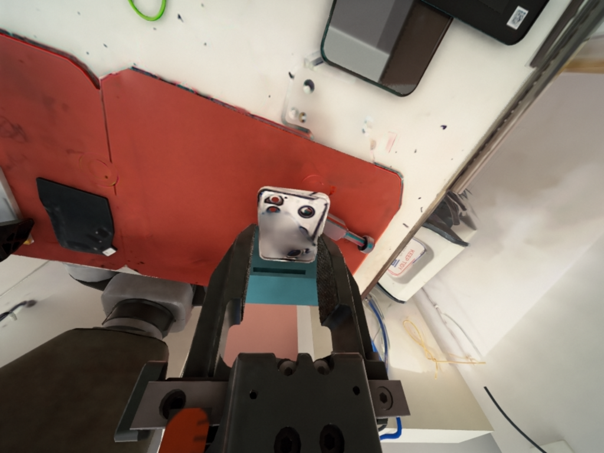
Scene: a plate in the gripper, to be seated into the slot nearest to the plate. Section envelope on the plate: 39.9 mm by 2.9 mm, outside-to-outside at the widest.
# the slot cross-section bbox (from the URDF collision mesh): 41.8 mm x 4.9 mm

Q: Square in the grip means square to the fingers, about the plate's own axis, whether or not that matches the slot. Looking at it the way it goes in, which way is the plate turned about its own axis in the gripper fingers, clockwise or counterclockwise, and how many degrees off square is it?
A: 3° clockwise
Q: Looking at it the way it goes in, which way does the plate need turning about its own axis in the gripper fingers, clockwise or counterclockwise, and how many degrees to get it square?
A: 3° counterclockwise
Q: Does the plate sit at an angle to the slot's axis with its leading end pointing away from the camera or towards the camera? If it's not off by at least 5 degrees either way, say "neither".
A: Away
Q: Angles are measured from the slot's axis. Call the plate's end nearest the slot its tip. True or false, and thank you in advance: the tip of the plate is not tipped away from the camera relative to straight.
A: False
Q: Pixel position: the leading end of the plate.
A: [287, 260]
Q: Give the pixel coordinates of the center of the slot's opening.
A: [279, 270]
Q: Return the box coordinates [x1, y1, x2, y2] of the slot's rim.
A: [252, 267, 306, 274]
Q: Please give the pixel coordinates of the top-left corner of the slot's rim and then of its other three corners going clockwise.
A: [253, 267], [306, 270], [306, 274], [252, 271]
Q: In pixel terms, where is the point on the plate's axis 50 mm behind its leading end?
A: [293, 209]
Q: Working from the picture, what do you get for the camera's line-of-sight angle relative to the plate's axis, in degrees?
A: 35 degrees
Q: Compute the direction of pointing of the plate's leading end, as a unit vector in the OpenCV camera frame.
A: [-0.13, 0.69, 0.71]
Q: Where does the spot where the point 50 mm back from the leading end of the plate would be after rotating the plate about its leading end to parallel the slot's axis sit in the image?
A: [294, 199]
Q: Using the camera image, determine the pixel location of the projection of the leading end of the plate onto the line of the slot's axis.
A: [281, 257]
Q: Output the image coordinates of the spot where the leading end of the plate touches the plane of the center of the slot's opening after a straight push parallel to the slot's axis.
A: [285, 273]
